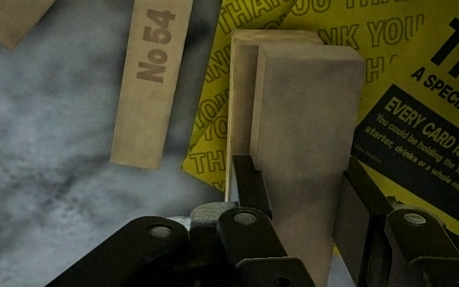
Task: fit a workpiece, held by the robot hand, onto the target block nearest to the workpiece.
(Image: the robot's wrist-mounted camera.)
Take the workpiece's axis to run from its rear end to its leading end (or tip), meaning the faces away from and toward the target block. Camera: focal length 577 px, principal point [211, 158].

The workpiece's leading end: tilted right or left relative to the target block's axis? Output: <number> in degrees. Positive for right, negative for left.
-1
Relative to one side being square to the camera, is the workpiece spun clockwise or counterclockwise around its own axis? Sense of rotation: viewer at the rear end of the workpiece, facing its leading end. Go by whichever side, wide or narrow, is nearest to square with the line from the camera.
Clockwise
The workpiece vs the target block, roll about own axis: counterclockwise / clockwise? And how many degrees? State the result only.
Clockwise, 2°
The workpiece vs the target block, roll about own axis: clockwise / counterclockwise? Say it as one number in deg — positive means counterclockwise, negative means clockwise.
-2
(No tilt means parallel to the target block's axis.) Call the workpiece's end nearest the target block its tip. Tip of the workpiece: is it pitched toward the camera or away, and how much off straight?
Away, 2°
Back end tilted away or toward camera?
toward
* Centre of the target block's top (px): [270, 163]
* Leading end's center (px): [289, 168]
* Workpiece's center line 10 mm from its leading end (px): [295, 184]
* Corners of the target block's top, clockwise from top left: [233, 42], [326, 43], [300, 261], [224, 261]
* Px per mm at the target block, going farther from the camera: 2.8
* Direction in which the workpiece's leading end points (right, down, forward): [-0.05, -0.44, 0.90]
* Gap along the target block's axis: 5.9 mm
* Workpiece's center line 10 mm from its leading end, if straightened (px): [295, 186]
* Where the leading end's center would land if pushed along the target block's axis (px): [286, 159]
